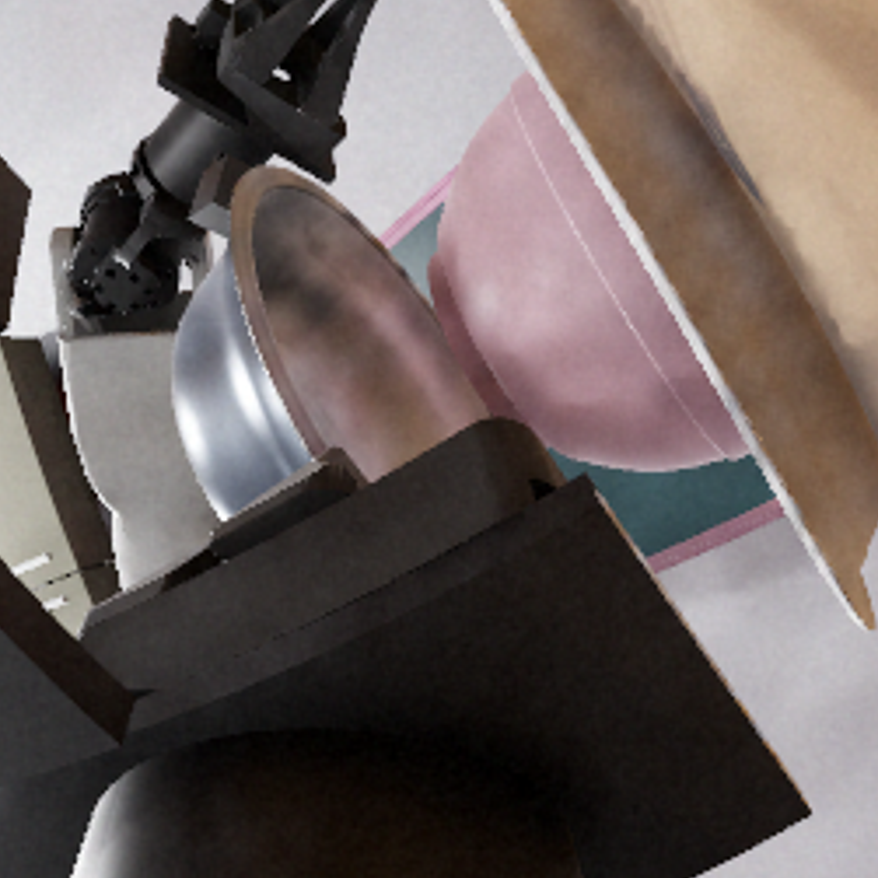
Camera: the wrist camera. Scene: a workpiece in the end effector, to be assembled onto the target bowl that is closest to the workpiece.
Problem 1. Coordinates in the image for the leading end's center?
(410, 382)
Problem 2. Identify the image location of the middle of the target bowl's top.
(492, 349)
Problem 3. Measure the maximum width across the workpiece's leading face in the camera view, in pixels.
530 px
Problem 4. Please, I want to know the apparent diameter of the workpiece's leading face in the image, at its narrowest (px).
178 px
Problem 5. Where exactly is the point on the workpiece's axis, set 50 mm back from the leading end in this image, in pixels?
(279, 458)
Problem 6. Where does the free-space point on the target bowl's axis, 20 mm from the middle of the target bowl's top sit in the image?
(436, 381)
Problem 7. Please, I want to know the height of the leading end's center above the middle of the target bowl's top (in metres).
0.0250 m
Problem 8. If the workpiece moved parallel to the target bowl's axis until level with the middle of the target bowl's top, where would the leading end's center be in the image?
(482, 342)
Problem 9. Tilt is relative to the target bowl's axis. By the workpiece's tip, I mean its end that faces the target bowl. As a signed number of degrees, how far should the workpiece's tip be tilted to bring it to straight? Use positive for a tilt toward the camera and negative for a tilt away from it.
+4°
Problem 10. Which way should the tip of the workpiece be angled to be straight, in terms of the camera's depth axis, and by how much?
Toward the camera, 4°
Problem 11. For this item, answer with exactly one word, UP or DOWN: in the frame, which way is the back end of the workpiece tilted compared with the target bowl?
DOWN
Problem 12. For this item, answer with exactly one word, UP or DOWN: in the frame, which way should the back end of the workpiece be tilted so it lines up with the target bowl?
UP
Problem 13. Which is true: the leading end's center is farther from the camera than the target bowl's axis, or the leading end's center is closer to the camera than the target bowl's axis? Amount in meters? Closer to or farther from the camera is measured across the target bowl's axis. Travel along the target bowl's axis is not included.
Unclear from this view: probably between 0.0150 m closer and 0.0010 m farther. I'd look again from closer, or from another side.
